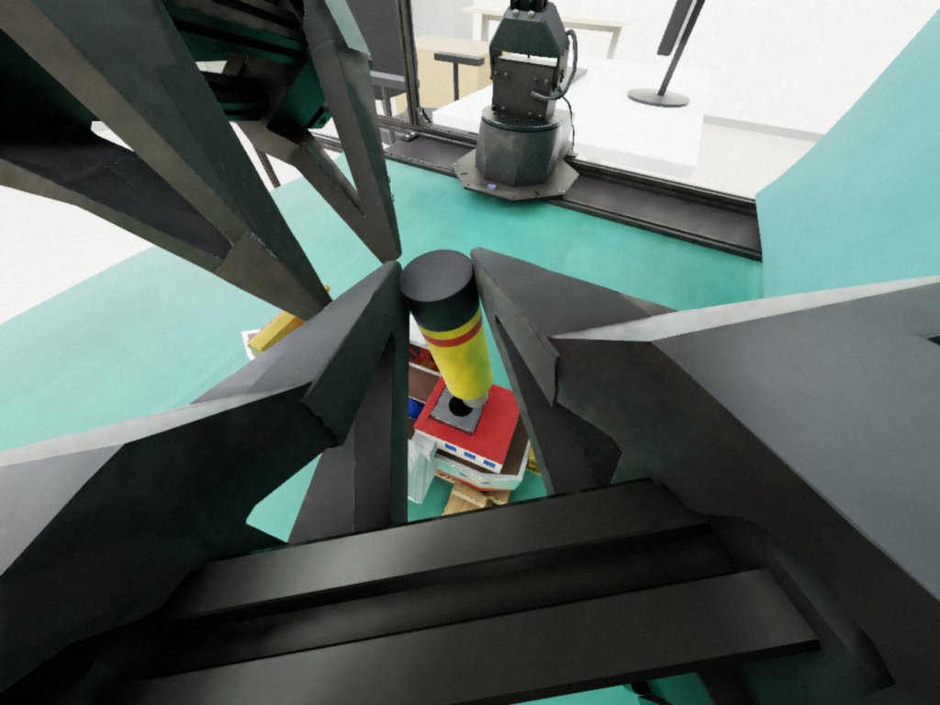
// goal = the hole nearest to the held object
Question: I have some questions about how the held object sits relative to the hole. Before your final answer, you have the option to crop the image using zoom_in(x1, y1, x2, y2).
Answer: zoom_in(410, 310, 570, 470)
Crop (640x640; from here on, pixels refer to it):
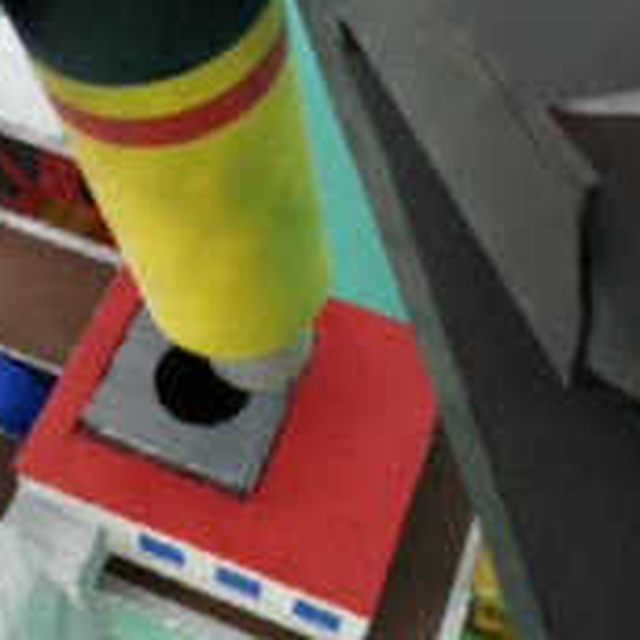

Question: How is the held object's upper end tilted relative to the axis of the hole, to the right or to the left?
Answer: left

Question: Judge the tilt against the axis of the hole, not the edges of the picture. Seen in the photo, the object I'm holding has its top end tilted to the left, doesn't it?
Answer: Yes

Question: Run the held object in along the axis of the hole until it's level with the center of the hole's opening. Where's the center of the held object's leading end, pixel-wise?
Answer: (257, 412)

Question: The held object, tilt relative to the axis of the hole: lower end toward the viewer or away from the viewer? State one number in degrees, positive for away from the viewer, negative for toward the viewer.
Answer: 2

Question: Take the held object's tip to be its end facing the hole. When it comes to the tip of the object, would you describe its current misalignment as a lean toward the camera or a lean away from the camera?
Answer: Away

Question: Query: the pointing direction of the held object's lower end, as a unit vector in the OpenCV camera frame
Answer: [0.16, 0.56, 0.82]

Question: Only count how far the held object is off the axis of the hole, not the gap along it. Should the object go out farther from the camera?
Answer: Yes

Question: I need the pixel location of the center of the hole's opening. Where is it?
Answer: (204, 379)

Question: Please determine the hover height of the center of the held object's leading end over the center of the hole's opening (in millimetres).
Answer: 19.8

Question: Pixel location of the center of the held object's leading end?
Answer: (263, 350)

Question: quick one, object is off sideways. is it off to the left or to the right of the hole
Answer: to the right

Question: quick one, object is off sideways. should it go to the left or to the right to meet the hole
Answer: to the left
